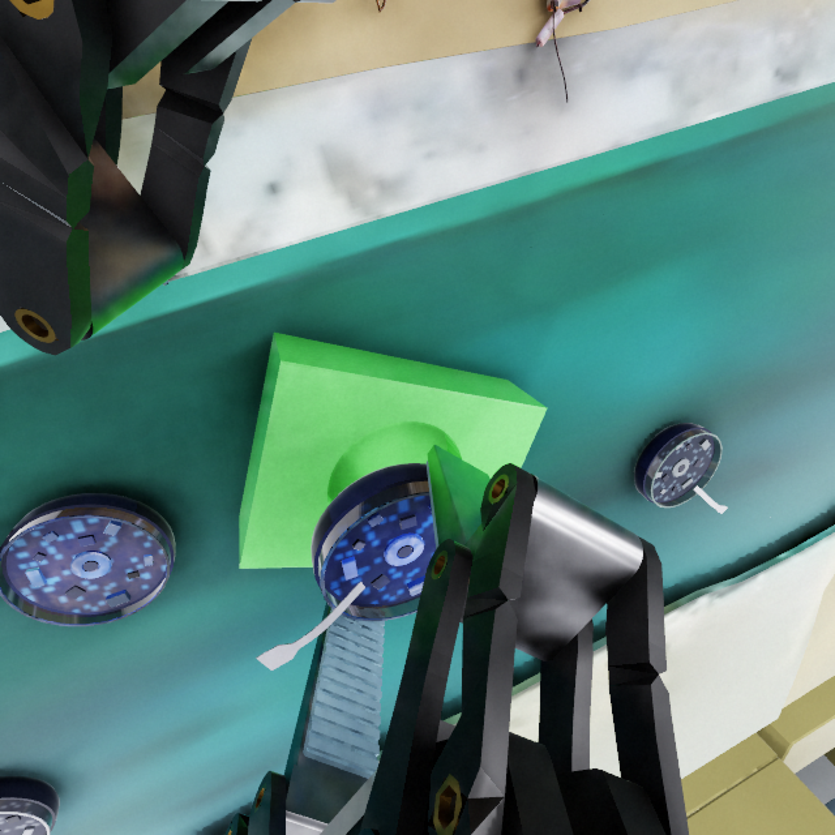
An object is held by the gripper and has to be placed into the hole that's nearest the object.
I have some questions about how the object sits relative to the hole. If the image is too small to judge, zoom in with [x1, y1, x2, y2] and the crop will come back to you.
[190, 350, 510, 670]
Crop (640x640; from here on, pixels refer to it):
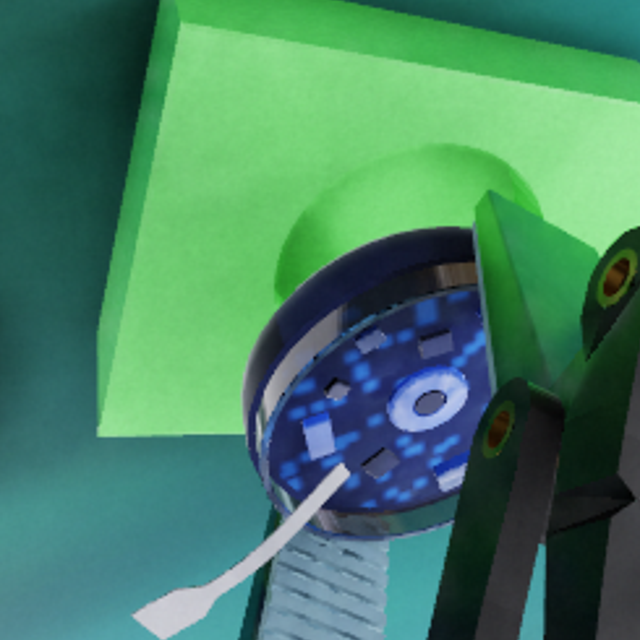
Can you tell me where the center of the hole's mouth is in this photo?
(416, 269)
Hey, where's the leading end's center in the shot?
(403, 344)
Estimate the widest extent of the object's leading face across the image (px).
308 px
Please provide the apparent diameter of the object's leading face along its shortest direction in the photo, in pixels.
206 px
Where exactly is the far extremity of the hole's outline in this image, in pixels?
(460, 360)
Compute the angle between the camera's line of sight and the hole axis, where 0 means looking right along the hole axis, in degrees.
40°
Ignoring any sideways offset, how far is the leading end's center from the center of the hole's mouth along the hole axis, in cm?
3.30 cm
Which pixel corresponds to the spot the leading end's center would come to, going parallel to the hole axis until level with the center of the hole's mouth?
(361, 253)
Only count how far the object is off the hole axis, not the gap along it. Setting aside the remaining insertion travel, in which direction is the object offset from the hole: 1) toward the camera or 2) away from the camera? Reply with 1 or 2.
1
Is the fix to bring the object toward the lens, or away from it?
Away from the lens, 11.6 mm.
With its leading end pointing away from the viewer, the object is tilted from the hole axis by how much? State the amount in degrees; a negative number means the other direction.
-5
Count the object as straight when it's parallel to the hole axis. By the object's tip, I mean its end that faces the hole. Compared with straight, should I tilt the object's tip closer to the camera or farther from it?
Farther from the camera.
